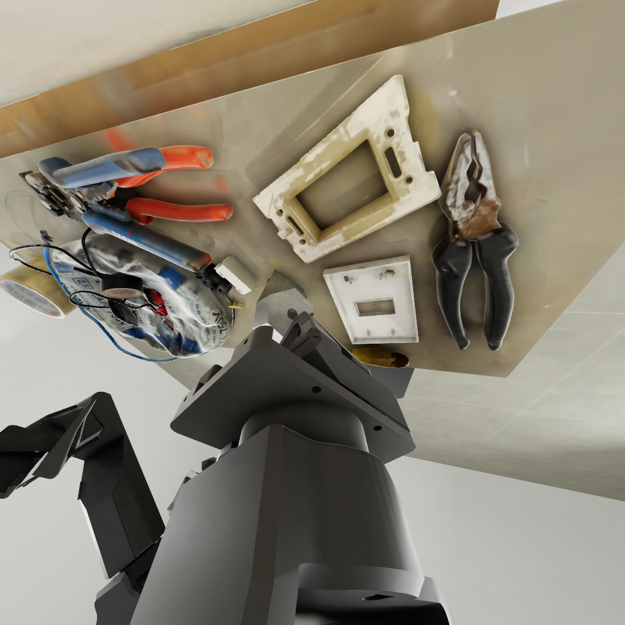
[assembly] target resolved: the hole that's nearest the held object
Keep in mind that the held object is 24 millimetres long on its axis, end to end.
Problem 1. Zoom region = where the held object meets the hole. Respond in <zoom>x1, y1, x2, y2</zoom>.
<zoom>250, 260, 350, 360</zoom>
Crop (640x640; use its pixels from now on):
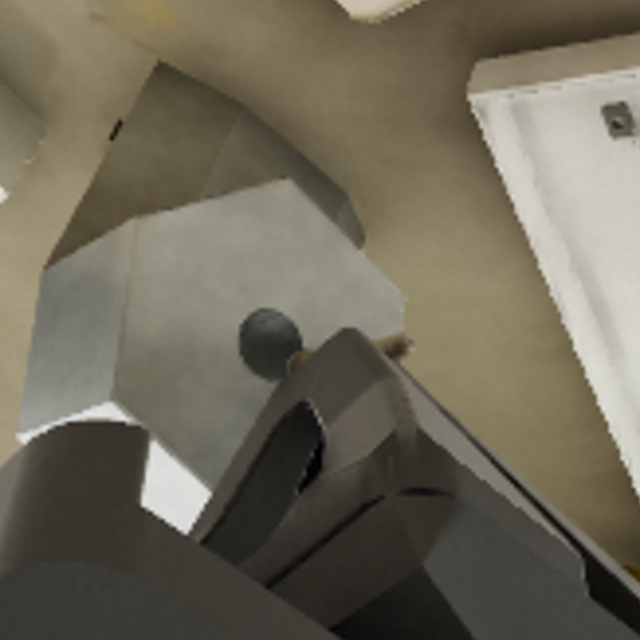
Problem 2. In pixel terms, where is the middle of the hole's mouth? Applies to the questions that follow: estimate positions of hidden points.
[271, 344]
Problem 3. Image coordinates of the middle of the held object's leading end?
[302, 373]
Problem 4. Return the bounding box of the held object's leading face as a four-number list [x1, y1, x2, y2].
[283, 351, 321, 396]
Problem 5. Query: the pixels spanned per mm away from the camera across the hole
5.9
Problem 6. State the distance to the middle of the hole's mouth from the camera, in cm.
21.0 cm
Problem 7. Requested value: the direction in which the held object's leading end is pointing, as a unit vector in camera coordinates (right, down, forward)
[-0.59, 0.18, 0.79]
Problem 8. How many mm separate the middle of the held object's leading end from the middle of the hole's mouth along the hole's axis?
9.4 mm
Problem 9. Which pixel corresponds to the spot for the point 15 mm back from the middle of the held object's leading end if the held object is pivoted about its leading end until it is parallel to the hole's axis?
[364, 354]
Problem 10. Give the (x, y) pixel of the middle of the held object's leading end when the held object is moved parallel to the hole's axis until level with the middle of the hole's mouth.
[267, 385]
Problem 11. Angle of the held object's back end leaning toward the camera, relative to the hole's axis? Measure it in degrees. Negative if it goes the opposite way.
0
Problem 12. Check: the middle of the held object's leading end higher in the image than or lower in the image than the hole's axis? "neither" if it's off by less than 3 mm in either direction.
lower
